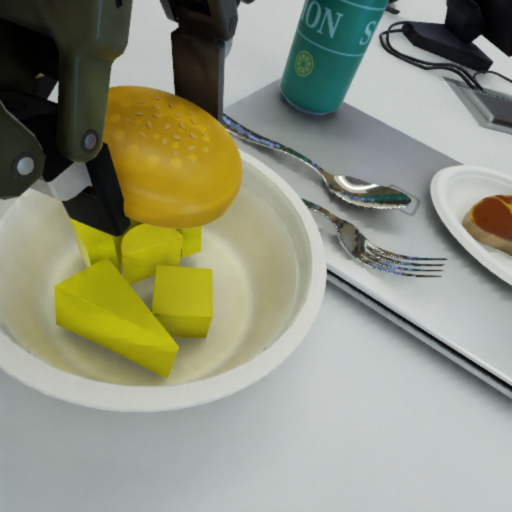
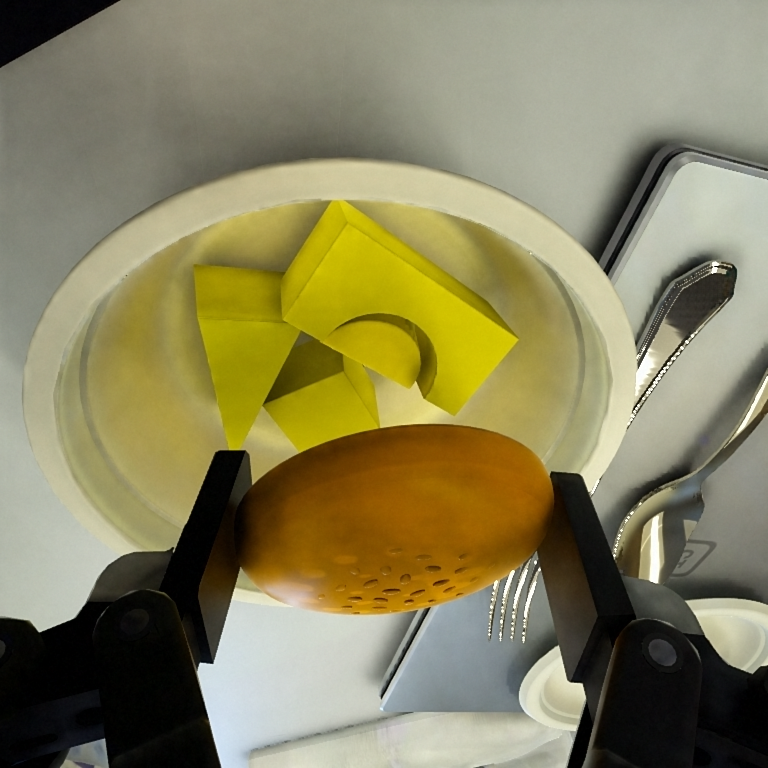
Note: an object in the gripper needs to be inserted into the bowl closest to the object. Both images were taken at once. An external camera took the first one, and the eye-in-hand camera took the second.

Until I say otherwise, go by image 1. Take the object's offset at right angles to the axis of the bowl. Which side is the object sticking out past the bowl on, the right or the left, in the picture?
left
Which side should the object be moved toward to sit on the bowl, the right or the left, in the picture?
right
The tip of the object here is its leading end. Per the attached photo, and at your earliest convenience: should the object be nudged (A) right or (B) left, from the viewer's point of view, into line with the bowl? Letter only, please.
A
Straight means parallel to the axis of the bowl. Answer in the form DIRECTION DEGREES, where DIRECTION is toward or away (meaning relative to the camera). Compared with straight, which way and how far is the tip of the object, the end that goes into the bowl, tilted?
away 3
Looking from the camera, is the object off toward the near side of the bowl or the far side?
Far side
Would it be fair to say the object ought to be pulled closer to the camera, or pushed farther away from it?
pulled
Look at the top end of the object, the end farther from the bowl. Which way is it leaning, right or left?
Right
